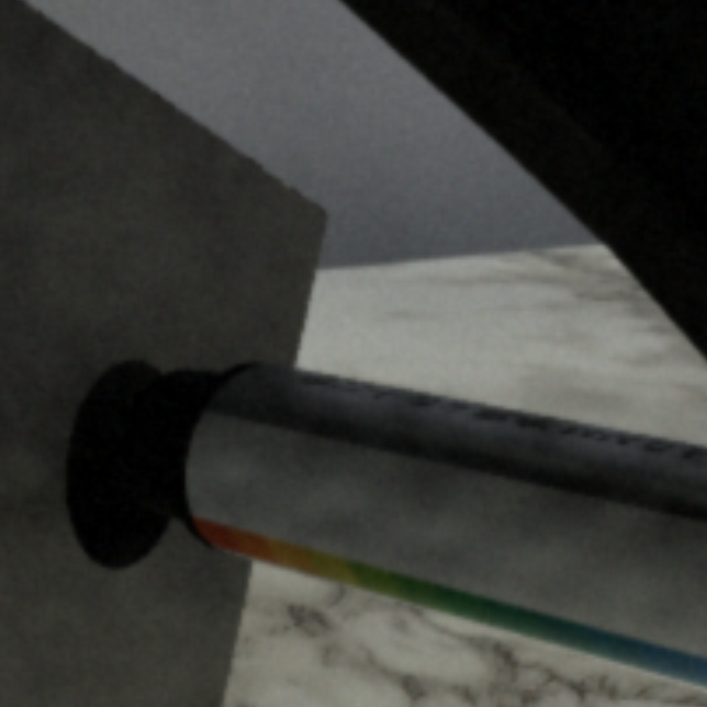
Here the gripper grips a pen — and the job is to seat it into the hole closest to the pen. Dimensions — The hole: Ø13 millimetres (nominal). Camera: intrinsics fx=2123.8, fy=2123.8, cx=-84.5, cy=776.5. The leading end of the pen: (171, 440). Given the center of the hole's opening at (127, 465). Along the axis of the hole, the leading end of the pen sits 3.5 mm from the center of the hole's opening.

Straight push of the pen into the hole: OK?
No. Swing the pen's rear end 5.5 degrees toward the top of the picture and 14.9 degrees further from the camera, pivoting on its leading end. Move the pen 0.2 cm toward the bottom of the picture and 0.1 cm further from the camera. Then guide it straight in.
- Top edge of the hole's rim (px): (139, 359)
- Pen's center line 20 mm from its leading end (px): (416, 499)
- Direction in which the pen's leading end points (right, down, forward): [-0.56, -0.28, 0.78]
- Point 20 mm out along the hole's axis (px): (420, 496)
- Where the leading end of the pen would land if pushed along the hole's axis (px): (124, 436)
